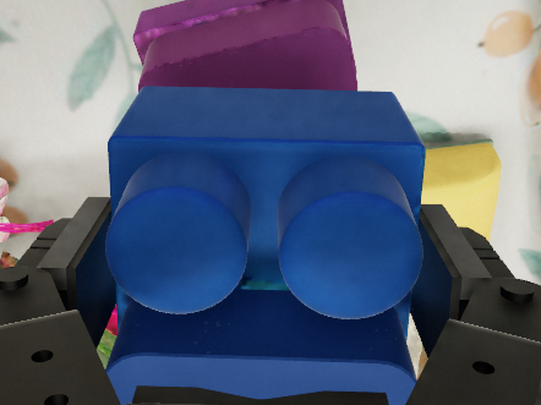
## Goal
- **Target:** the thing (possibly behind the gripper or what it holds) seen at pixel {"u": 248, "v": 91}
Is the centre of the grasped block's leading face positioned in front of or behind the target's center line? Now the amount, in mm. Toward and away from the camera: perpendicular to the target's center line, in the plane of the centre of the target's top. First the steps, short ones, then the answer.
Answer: Leading end at [264, 204], target at [248, 91]
Gap along the axis ≈ 23.4 mm
Pushed straight on, it lands at [261, 155]
Its miss has a component of 64.6 px away from the viewer
Scale that way ≈ 3.09 px/mm
Offset = 64.6 / 3.09 = 20.9 mm
Final answer: behind, 20.9 mm
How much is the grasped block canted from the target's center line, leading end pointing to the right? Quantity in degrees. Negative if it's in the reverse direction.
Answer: 3
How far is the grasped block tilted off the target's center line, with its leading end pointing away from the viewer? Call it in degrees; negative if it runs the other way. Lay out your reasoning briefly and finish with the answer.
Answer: Leading end at [264, 204]
50 mm back along its center line: [261, 322]
If it were straight, that would be at [275, 361]
The difference has a component of 35.3 px toward the viewer
At about 3.71 px/mm, that's 35.3 / 3.71 = 9.5 mm
Its tail end leans asin(9.5 / 50) = 11° that way, so its leading end points away from the viewer
Final answer: 11
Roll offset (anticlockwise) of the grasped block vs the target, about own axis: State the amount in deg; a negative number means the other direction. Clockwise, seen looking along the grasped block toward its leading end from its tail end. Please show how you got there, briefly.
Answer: Across its leading end, its midline runs from [143, 201] to [386, 208]
Matched to the target, that would run from [148, 229] to [385, 179]
So it's rolled about 15° clockwise
Final answer: -15
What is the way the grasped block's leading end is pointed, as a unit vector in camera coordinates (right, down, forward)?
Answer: [0.03, -0.32, 0.95]
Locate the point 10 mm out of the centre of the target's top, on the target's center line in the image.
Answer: [249, 109]
